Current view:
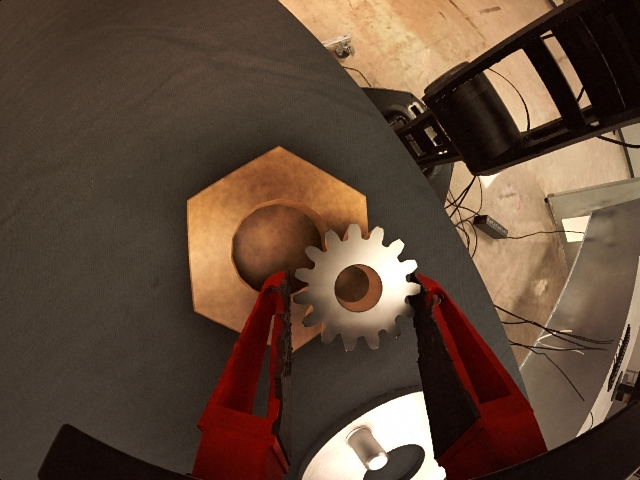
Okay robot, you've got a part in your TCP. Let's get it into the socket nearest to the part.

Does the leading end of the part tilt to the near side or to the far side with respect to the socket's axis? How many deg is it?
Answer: 18° to the far side
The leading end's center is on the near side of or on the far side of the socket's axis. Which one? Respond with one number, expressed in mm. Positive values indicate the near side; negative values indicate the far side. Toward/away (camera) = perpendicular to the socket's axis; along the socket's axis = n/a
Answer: -29
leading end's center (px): (351, 284)
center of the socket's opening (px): (283, 250)
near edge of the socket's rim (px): (232, 235)
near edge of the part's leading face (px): (301, 270)
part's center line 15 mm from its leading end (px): (355, 286)
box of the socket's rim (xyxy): [231, 198, 333, 302]
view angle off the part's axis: 6°
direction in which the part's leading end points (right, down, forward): [0.02, 0.11, 0.99]
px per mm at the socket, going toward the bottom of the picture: 2.4
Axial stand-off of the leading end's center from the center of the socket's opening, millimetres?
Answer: Hard to tell from nearly end-on: probably 2 to 14 mm. A side view would help.
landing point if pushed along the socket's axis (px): (344, 282)
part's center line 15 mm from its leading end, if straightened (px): (367, 289)
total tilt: 18°
